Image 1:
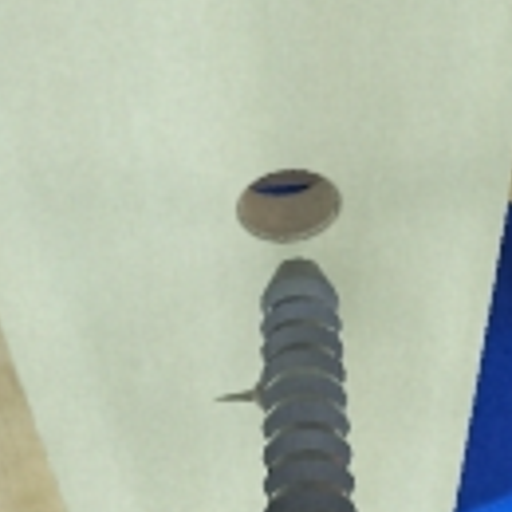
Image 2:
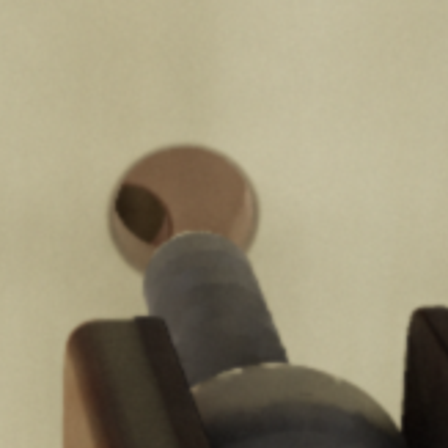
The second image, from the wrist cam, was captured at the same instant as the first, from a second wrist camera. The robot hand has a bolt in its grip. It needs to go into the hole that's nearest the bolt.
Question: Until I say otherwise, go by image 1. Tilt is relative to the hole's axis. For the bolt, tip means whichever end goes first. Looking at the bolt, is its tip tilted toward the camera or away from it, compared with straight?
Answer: away

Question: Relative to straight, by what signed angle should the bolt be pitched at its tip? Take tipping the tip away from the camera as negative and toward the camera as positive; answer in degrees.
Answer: +3°

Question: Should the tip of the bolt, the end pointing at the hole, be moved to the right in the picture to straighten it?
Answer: No

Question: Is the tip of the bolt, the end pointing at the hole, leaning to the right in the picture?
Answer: Yes
